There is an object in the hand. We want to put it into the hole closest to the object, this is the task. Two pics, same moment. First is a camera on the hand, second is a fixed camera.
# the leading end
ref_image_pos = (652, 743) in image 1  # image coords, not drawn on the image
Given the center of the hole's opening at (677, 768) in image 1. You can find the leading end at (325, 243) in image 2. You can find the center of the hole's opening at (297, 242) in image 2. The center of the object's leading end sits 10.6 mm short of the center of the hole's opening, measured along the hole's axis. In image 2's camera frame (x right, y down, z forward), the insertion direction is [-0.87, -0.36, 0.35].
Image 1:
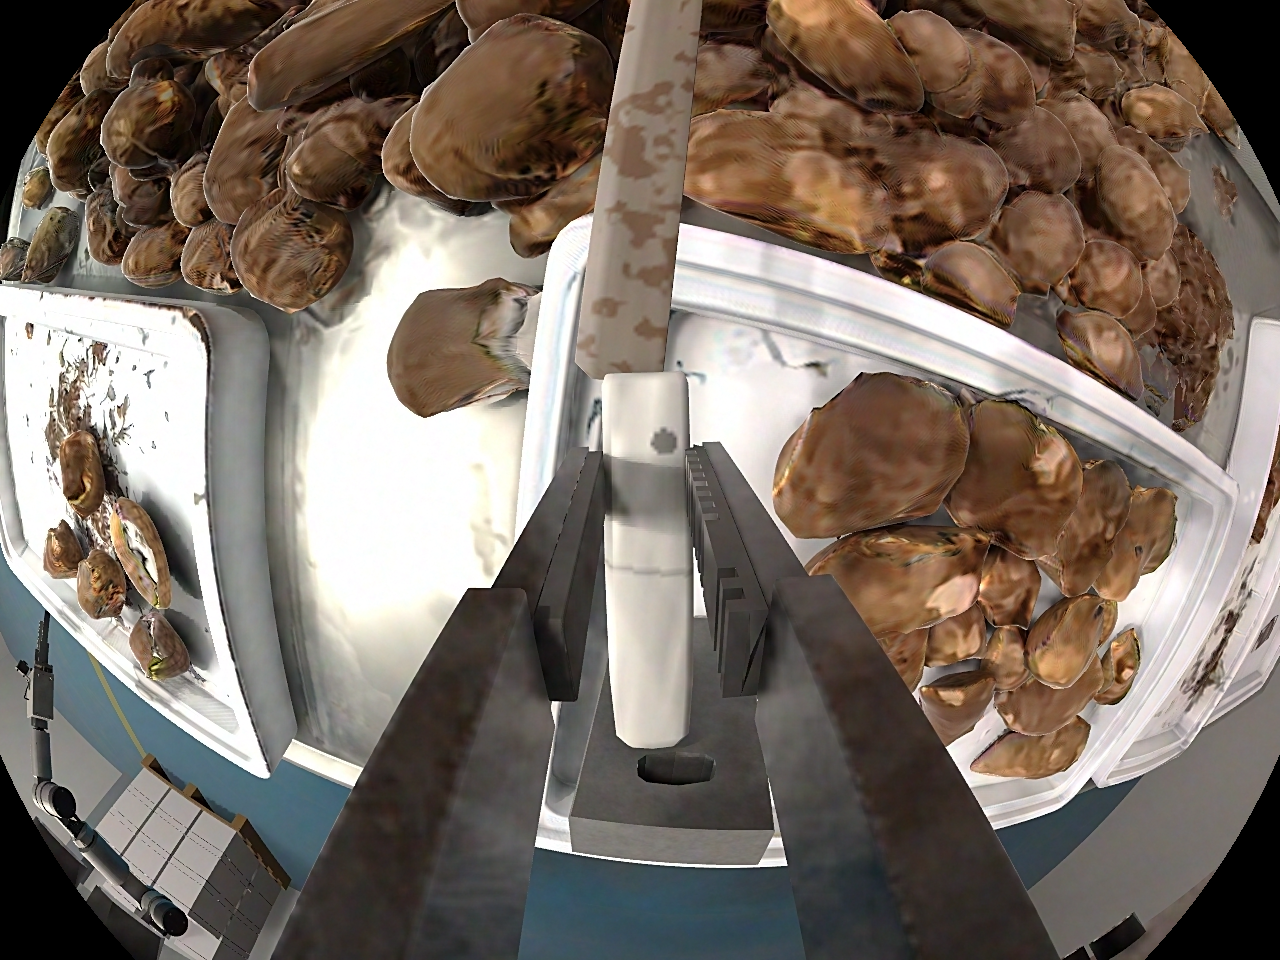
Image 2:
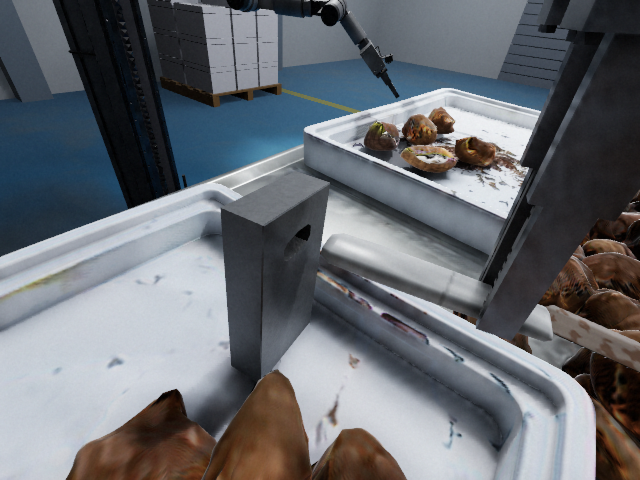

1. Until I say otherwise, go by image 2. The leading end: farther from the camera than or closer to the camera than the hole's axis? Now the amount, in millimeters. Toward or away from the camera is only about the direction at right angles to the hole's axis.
farther, 6.4 mm
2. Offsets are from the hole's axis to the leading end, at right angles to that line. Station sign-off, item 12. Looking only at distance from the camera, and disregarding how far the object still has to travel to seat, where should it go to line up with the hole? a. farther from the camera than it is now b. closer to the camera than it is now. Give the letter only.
b
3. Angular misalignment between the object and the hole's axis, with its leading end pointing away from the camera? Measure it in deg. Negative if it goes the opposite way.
-3
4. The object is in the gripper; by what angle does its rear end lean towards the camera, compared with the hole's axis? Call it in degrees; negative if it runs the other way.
-3
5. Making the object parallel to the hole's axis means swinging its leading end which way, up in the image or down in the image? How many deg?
up, 2°
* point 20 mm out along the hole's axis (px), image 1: (684, 723)
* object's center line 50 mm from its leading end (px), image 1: (651, 592)
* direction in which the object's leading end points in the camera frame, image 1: [0.02, 0.95, 0.30]
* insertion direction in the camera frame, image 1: [-0.05, 0.95, 0.31]
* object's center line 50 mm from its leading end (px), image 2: (428, 281)
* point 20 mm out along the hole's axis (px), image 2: (335, 258)
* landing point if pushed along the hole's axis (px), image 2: (306, 235)
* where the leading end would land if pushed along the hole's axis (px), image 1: (650, 765)
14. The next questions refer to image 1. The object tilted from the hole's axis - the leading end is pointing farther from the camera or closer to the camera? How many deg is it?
0°
